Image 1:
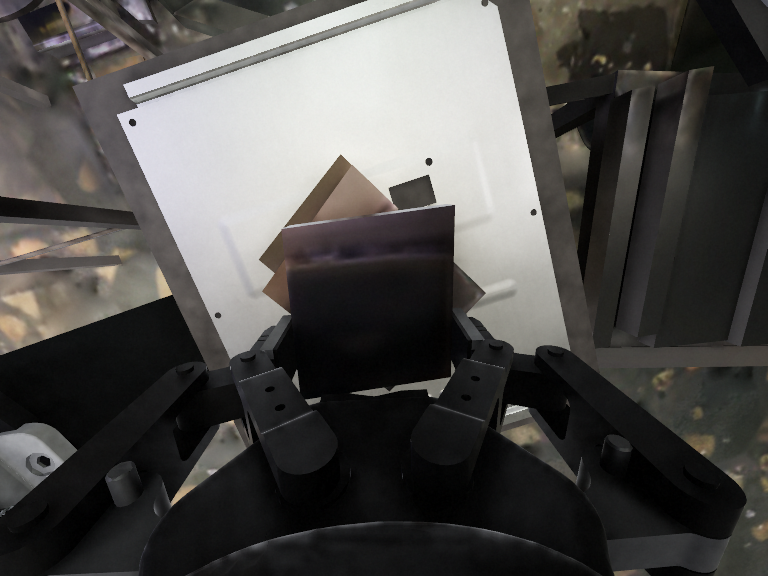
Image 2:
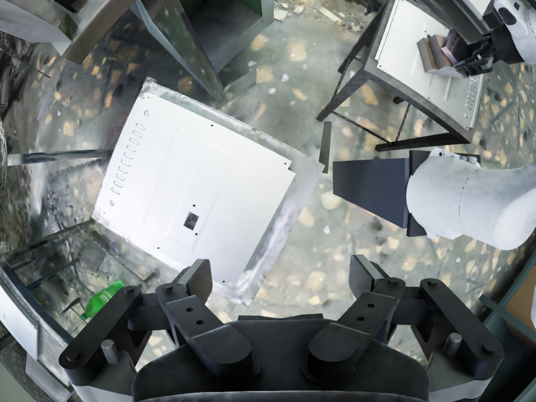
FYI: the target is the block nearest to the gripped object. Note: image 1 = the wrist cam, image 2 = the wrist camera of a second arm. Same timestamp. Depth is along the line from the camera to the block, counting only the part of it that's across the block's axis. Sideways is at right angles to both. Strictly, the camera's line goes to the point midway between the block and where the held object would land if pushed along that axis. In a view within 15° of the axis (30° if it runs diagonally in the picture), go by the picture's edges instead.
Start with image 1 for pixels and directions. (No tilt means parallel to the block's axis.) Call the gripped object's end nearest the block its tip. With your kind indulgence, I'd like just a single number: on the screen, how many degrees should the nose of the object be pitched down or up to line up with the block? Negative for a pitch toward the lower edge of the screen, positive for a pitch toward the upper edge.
-5°

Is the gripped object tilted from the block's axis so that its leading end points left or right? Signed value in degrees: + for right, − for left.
-1

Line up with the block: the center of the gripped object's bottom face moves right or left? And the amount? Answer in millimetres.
Right, 0.4 mm

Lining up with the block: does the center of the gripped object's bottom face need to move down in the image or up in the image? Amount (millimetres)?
Up, 4.8 mm
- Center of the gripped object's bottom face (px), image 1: (371, 299)
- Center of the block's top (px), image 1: (371, 288)
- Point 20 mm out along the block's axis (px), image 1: (371, 297)
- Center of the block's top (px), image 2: (454, 52)
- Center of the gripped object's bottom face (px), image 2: (457, 53)
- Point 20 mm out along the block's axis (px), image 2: (460, 49)
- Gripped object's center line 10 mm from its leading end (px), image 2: (460, 52)
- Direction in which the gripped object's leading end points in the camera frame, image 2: [-0.05, -0.19, 0.98]
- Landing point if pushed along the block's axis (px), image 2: (456, 54)
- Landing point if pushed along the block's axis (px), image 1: (371, 297)

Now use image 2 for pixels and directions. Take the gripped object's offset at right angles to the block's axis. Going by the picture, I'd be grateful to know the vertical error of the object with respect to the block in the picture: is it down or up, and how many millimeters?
Down, 4.8 mm

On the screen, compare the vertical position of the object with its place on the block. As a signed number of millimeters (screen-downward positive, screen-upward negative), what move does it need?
-4.8 mm

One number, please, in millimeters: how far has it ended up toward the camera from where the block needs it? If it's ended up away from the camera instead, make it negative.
-0.9 mm

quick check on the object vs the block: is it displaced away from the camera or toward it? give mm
away from the camera, 0.9 mm
